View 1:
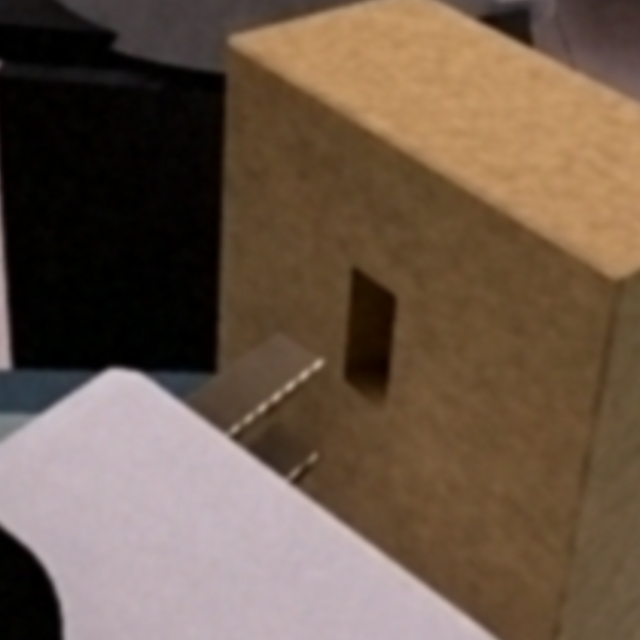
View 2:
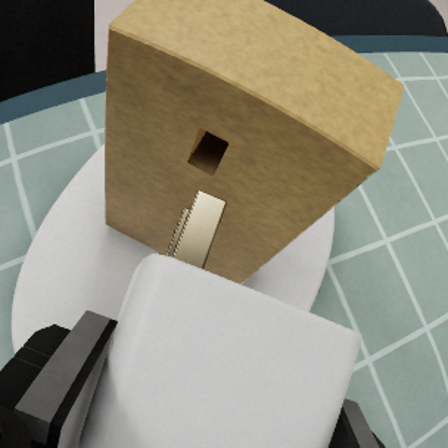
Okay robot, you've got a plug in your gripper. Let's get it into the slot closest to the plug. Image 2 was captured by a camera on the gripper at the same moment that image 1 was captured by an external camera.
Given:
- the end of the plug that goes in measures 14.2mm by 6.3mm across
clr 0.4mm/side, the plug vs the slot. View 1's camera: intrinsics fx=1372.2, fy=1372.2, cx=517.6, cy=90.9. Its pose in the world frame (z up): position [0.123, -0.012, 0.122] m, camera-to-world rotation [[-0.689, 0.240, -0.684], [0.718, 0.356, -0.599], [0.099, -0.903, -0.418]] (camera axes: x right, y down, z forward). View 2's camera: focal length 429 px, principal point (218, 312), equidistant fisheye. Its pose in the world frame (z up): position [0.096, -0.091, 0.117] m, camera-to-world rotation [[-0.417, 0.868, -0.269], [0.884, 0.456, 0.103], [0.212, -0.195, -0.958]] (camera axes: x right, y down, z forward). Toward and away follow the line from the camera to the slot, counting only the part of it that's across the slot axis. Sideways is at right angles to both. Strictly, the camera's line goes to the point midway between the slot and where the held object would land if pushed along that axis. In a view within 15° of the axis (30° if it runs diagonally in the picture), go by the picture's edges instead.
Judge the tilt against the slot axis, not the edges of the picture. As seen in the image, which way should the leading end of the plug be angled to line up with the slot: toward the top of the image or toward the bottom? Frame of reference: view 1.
bottom
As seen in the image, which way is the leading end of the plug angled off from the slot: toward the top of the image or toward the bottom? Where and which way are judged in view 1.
top
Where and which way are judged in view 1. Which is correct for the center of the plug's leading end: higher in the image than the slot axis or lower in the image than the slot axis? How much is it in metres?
lower, 0.002 m
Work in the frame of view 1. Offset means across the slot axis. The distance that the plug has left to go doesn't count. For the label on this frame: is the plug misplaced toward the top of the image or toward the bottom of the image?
Bottom
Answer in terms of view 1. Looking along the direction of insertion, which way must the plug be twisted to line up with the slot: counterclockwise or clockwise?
counterclockwise
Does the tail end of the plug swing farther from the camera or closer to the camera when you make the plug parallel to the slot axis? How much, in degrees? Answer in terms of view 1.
0°
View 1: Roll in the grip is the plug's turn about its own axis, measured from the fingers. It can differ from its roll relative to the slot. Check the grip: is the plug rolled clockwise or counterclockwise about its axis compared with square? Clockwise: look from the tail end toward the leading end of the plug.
clockwise
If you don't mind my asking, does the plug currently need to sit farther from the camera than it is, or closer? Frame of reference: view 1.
farther
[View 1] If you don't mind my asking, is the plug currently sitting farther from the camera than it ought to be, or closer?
closer
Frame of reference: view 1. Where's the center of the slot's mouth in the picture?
(369, 339)
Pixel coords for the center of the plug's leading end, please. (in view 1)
(301, 396)
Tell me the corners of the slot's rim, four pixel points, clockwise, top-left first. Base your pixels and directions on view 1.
(352, 264), (397, 296), (385, 413), (342, 380)
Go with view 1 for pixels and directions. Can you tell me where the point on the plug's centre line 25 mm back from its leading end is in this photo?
(87, 565)
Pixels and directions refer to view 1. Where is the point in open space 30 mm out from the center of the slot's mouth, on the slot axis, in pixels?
(113, 461)
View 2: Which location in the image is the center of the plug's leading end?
(203, 204)
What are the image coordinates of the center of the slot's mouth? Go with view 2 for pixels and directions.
(206, 153)
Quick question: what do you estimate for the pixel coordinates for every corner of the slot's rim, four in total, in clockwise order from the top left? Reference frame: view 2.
(199, 127), (229, 143), (213, 176), (187, 162)
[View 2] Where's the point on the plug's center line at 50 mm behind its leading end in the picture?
(121, 441)
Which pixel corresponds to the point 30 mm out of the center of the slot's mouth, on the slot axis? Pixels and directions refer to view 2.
(141, 265)
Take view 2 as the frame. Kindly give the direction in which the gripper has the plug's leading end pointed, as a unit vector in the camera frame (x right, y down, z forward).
[0.32, -0.94, 0.12]
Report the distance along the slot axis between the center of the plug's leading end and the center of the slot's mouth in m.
0.013 m
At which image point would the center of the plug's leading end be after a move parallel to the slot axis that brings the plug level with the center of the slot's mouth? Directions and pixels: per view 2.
(229, 158)
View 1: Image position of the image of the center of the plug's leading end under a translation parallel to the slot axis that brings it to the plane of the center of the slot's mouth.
(403, 345)
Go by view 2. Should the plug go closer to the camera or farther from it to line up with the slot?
Farther
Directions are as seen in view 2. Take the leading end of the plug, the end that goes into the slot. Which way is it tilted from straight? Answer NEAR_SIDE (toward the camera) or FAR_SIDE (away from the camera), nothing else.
NEAR_SIDE
